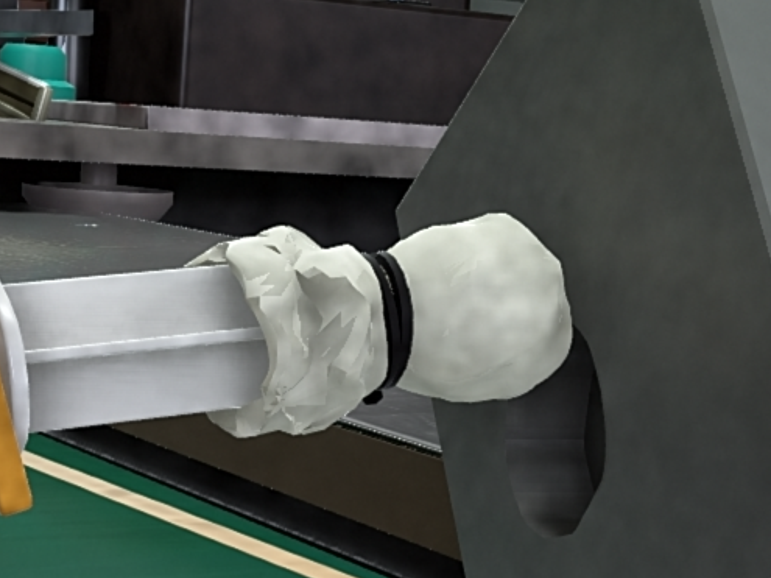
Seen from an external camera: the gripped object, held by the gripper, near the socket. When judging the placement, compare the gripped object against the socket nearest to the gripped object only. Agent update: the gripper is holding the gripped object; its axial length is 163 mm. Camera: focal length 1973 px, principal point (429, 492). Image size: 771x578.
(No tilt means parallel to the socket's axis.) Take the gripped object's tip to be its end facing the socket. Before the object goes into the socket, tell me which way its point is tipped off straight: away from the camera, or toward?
Away

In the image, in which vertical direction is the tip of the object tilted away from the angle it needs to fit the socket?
Up

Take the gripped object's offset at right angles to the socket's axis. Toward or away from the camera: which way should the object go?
Away from the camera

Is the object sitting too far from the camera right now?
No
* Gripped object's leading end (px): (553, 305)
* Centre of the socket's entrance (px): (552, 430)
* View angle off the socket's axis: 64°
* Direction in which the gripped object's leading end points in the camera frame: [0.90, -0.13, 0.41]
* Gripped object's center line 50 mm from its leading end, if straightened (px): (77, 289)
